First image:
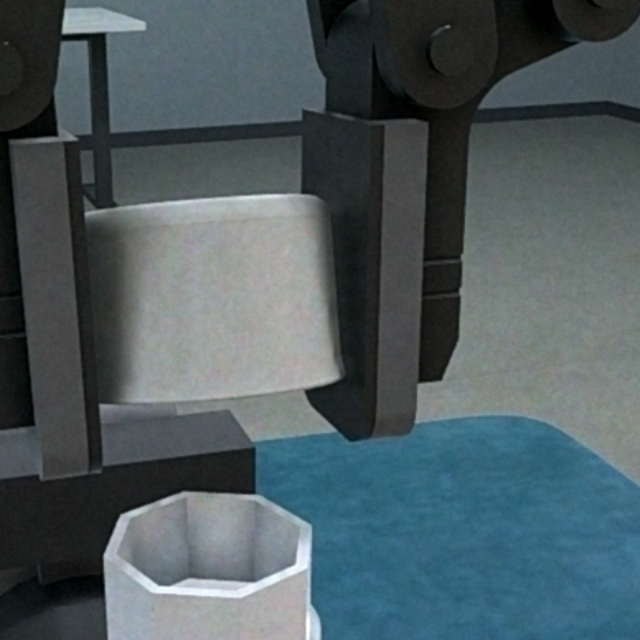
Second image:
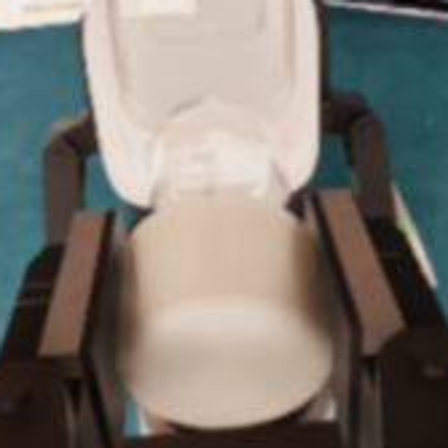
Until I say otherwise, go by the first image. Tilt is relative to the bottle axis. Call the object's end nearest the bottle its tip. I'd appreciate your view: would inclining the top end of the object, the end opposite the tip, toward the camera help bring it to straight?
Yes
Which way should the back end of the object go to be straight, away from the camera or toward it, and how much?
Toward the camera, 16 degrees.
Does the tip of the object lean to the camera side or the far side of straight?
It leans to the camera side, by 16°.
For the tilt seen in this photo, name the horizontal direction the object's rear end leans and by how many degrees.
Left, 4°
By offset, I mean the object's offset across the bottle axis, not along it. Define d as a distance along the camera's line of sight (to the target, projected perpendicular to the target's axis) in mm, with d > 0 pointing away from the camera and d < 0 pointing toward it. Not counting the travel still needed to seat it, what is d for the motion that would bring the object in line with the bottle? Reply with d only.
-3.2
